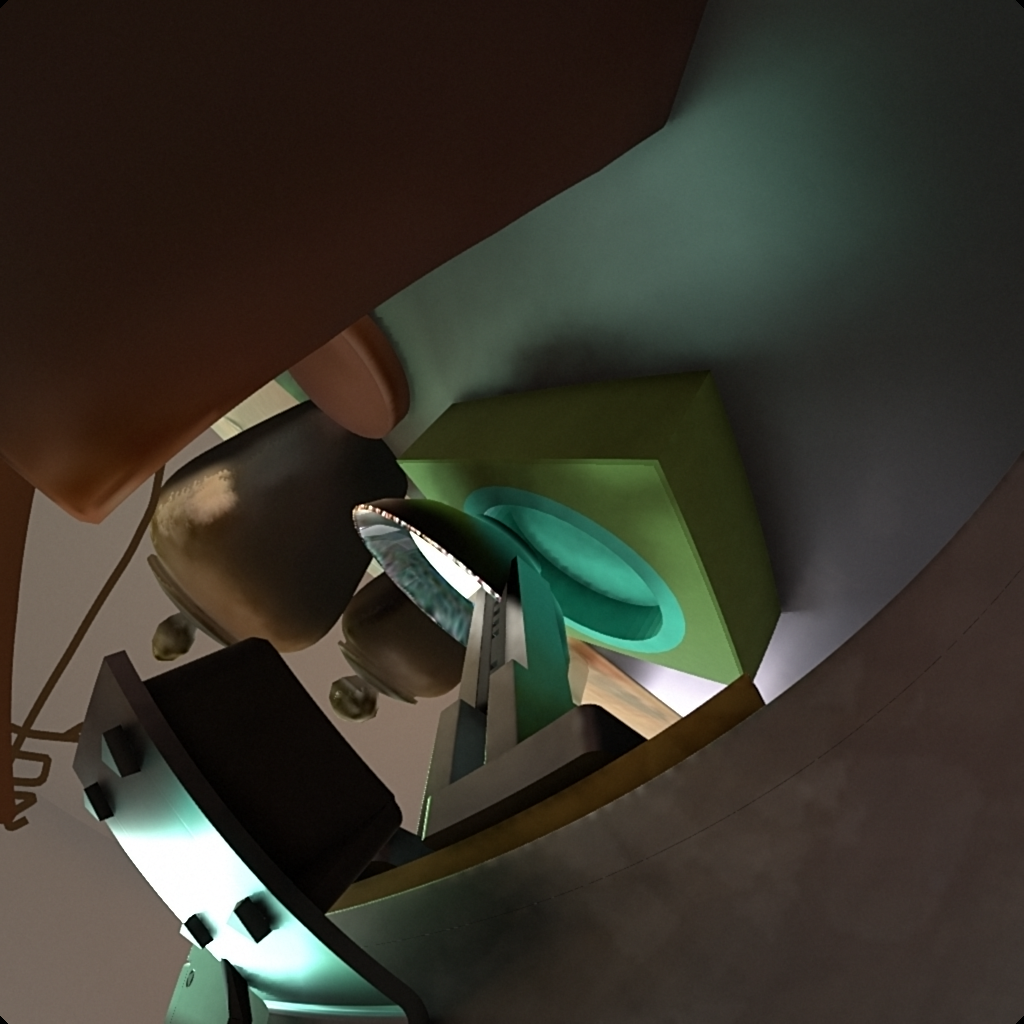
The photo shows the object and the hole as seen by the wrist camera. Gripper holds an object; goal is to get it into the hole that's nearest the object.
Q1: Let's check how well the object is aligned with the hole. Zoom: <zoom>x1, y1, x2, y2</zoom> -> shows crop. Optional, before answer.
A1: <zoom>260, 230, 800, 770</zoom>
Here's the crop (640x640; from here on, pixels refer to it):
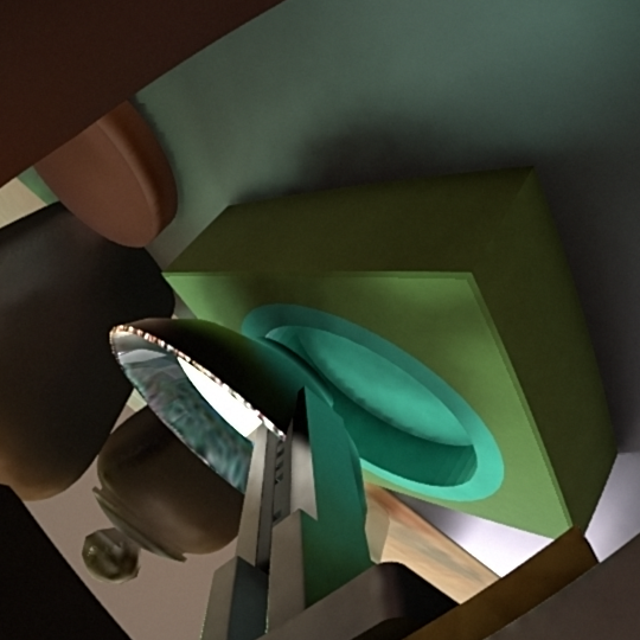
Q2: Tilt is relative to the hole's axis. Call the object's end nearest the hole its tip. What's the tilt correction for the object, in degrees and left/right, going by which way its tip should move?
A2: 3° left
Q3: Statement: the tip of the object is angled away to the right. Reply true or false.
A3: true
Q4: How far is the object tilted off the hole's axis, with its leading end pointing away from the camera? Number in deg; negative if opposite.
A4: 0
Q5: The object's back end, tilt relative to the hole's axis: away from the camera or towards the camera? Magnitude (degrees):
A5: 0°
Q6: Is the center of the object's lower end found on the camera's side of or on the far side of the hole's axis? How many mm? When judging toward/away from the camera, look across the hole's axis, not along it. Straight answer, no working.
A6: Camera's side, 6.9 mm
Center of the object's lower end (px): (290, 374)
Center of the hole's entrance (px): (364, 414)
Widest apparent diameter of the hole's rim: 250 px
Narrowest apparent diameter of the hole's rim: 97 px
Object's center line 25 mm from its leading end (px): (232, 441)
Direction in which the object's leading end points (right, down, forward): [0.60, -0.68, 0.41]
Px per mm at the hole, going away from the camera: 1.3
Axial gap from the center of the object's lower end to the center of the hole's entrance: 5.9 mm
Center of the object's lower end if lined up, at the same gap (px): (353, 430)
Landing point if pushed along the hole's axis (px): (302, 358)
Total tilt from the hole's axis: 3°
